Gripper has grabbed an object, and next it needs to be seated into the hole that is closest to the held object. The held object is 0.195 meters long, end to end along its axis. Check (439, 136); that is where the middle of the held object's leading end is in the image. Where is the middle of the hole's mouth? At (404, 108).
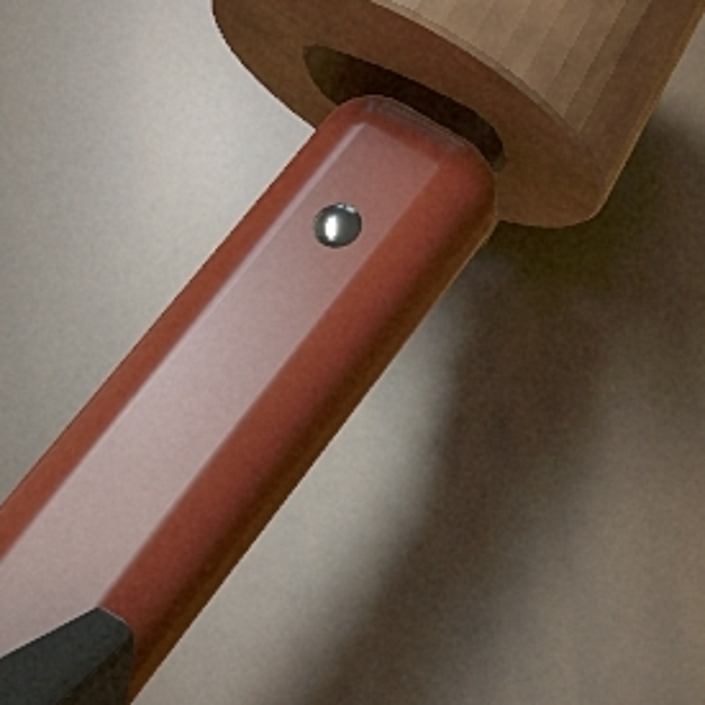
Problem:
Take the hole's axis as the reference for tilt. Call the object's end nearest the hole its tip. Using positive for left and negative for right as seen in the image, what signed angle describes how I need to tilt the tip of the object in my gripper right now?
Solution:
8.1°
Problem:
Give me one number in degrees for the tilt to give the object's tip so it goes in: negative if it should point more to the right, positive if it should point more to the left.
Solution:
+8.1°
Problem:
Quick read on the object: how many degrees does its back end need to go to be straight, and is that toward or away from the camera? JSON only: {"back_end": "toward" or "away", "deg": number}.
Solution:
{"back_end": "away", "deg": 2.3}
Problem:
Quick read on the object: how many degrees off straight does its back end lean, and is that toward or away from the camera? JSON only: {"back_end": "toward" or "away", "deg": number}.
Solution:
{"back_end": "toward", "deg": 2.3}
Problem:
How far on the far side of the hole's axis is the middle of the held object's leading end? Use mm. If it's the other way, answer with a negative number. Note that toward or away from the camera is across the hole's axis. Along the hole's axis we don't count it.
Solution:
-2
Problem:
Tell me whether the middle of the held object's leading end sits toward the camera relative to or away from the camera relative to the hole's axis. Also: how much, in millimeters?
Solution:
toward, 2 mm
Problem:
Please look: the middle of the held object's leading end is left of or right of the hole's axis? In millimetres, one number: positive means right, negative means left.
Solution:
4
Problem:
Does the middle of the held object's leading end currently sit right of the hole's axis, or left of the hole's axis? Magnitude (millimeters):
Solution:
right, 4 mm
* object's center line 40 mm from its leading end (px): (149, 500)
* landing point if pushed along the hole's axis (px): (446, 124)
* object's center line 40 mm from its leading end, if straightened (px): (208, 540)
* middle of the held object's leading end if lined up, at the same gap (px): (397, 120)
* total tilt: 8.4°
